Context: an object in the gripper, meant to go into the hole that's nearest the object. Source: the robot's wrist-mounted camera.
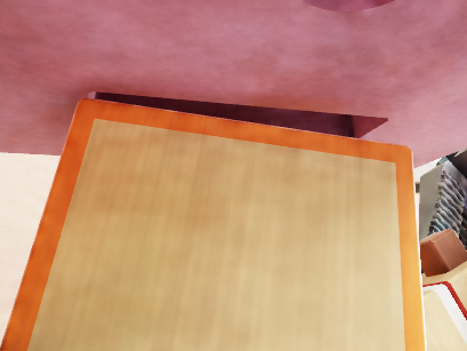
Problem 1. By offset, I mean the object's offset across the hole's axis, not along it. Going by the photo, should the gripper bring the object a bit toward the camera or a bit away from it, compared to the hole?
A bit away from the camera, 8.2 mm.
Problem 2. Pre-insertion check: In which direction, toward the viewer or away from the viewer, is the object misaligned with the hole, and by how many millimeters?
Toward the viewer, 8.2 mm
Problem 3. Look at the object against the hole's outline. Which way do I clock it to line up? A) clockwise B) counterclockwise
A
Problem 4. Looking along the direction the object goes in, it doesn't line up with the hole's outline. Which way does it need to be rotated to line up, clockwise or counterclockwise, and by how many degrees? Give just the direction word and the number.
clockwise 9
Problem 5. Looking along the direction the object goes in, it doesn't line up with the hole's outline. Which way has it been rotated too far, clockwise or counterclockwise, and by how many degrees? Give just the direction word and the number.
counterclockwise 9
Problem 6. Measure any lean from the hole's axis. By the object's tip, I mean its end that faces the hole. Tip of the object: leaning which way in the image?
Right
